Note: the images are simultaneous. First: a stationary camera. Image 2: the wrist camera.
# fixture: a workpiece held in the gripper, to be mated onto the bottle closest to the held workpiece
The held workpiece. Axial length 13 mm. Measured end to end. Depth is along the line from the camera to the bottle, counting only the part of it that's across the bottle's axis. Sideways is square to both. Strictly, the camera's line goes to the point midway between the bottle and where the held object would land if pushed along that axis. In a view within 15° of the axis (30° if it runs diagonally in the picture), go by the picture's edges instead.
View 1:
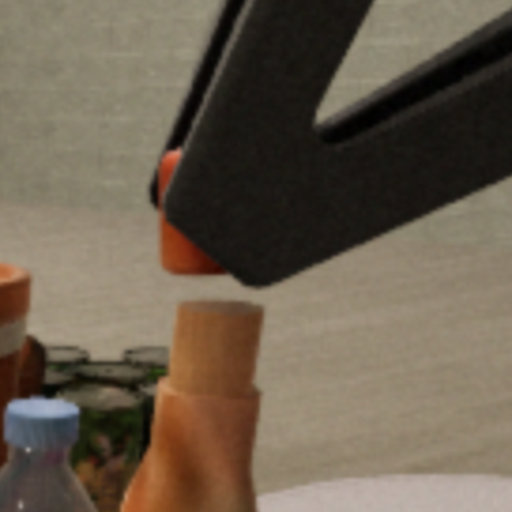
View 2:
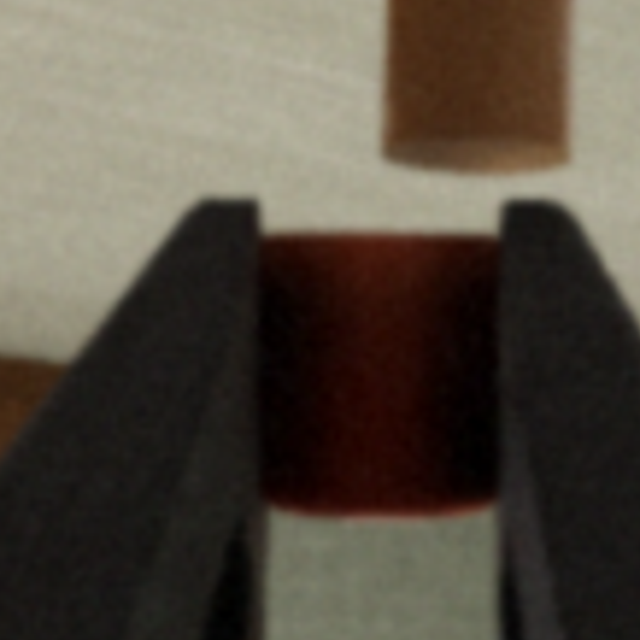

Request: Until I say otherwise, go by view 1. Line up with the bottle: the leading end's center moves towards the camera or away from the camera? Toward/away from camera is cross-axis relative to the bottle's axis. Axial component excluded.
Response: towards
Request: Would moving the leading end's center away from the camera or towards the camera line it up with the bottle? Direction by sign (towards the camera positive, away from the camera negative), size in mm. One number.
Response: +4.5
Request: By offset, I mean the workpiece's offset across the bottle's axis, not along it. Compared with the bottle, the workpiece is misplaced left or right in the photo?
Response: Left
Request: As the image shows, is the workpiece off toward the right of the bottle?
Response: No
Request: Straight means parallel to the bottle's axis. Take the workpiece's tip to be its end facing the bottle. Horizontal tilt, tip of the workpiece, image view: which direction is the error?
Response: Right
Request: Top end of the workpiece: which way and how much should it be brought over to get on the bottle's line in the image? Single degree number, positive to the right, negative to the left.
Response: 8.0°
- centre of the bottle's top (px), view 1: (220, 306)
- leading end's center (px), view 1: (218, 266)
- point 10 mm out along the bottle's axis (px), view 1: (233, 215)
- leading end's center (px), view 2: (380, 232)
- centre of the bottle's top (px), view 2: (476, 157)
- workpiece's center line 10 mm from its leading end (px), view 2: (379, 439)
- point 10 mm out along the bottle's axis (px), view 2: (472, 362)
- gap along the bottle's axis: 3.8 mm
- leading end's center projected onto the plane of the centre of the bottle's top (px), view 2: (383, 154)
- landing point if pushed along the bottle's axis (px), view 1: (213, 299)
